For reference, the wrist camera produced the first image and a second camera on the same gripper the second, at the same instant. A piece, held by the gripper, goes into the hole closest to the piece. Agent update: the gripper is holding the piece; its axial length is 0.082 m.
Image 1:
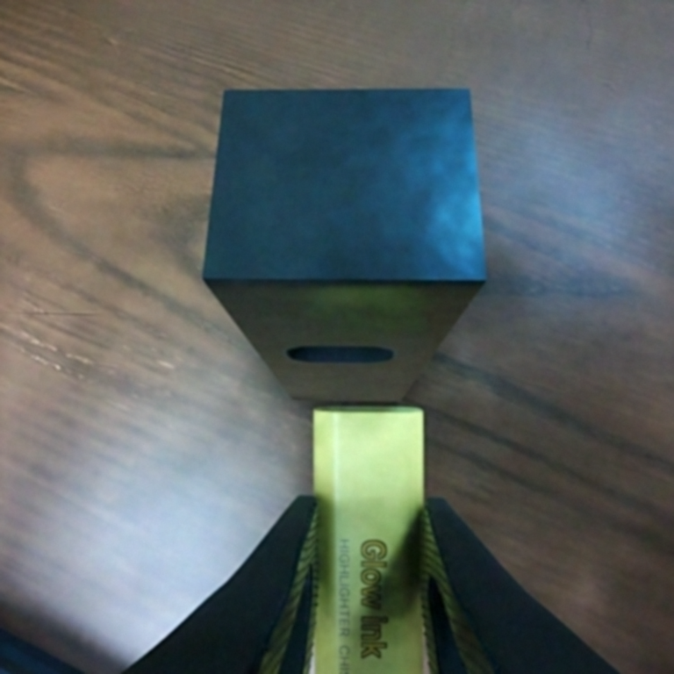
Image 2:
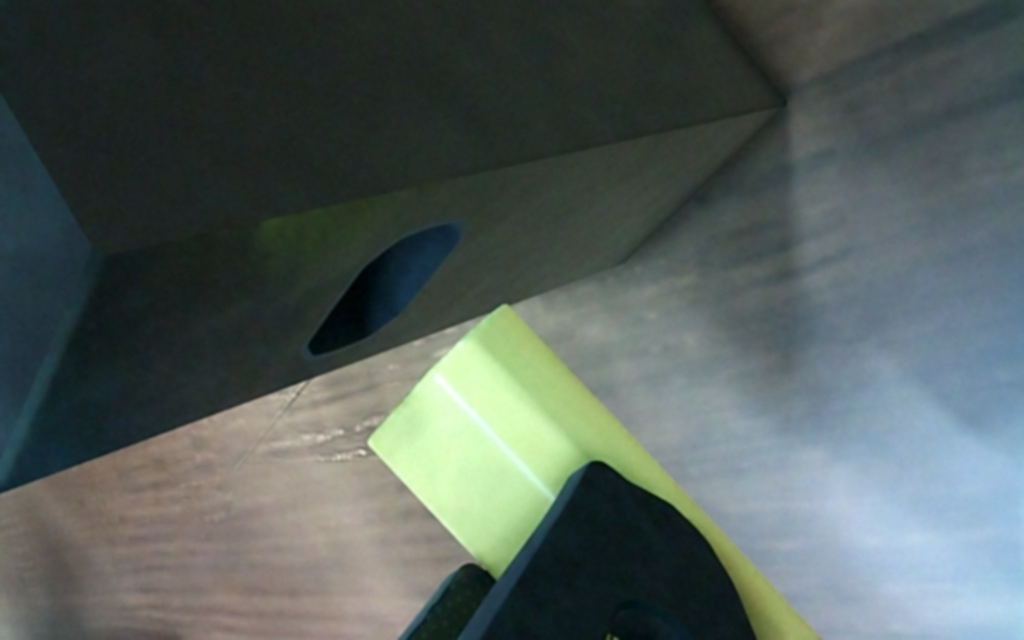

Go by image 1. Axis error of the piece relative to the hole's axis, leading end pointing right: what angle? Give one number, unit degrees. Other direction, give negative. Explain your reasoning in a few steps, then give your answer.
Leading end at (368, 409)
50 mm back along its center line: (368, 642)
If it were straight, that would be at (368, 671)
The difference has a component of 1.5 px right
At about 4.93 px/mm, that's 1.5 / 4.93 = 0.3 mm
Its rear end leans asin(0.3 / 50) = 0° that way
Final answer: 0
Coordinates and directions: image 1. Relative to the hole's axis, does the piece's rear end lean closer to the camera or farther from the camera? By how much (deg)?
13 degrees farther
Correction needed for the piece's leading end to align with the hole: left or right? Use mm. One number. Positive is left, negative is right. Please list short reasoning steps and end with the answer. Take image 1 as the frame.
Leading end at (368, 409), hole at (340, 355)
Gap along the axis ≈ 14.1 mm
Pushed straight in, it lands at (367, 348)
Its miss has a component of 27.7 px right
Scale that way ≈ 4.16 px/mm
Offset = 27.7 / 4.16 = 6.7 mm
Final answer: 6.7
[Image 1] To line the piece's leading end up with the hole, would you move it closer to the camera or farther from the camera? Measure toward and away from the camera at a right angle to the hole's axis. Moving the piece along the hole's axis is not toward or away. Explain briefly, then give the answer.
Image 1: leading end at (368, 409), hole at (340, 355)
Image 2: leading end at (433, 375), hole at (383, 292)
Let g be the gap along the axis, d the offset away from image 1's camera, and s the offset to the right in image 1
s ≈ 6.6 mm
In image 1 it looks 12.0 mm out along the axis: 0.97 g + 0.25 d - 0.01 s = 12.0
In image 2 it looks -0.5 mm across the axis (right is positive): 0.74 d + 0.67 s = -0.5
Solving: g = 14.2 mm, d = -6.7 mm
Final answer: farther
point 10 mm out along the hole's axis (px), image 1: (339, 395)
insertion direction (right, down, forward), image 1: [0.02, -0.96, 0.29]
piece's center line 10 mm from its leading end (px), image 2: (496, 441)
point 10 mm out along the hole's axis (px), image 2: (427, 358)
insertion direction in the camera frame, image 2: [-0.55, -0.80, 0.22]
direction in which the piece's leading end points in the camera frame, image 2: [-0.69, -0.72, 0.06]
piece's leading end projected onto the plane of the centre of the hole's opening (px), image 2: (366, 273)
